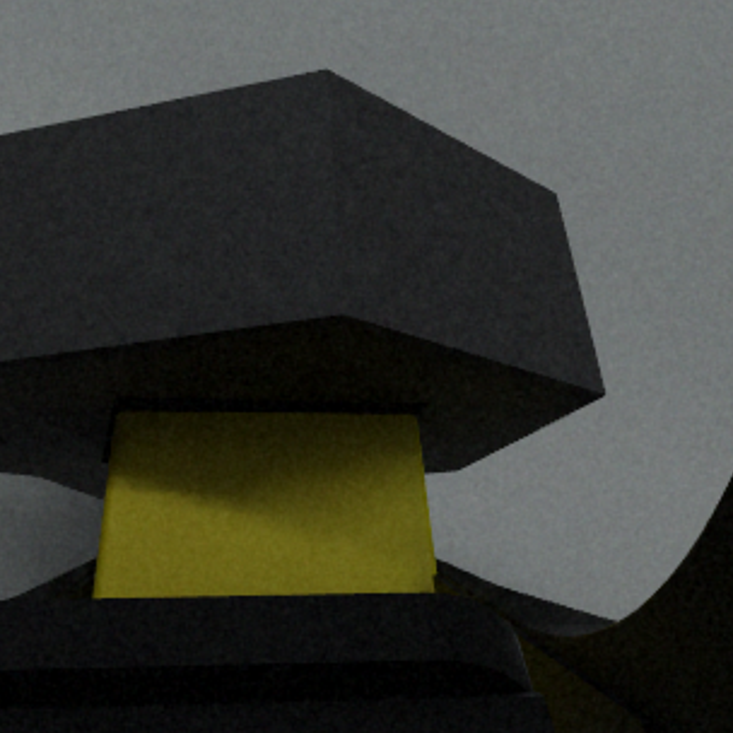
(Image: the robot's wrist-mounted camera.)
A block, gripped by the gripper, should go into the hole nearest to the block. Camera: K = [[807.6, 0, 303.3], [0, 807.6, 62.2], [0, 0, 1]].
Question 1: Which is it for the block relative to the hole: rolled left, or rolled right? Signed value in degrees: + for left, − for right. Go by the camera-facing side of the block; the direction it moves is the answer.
5
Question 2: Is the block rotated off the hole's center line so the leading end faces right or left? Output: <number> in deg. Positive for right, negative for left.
0
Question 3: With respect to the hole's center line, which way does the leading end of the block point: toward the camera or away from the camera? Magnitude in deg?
8° away
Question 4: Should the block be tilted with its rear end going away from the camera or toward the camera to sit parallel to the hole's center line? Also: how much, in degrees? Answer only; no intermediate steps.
8° away
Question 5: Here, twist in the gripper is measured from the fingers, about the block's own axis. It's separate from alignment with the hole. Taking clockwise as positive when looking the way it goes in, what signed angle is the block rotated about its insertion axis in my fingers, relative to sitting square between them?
6°
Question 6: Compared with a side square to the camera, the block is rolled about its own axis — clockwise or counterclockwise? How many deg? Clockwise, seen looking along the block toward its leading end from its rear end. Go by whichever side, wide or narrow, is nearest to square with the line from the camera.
6° clockwise
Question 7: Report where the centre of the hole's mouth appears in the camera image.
(249,436)
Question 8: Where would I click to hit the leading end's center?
(254,461)
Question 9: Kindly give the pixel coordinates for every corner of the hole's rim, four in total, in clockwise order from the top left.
(114,395), (430,403), (345,465), (101,463)
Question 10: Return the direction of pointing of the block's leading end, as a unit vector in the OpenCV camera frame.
[-0.04, -0.71, 0.70]
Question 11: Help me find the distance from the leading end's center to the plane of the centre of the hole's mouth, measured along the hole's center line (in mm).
4.1
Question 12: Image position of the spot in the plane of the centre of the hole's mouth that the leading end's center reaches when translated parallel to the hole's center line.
(254,437)
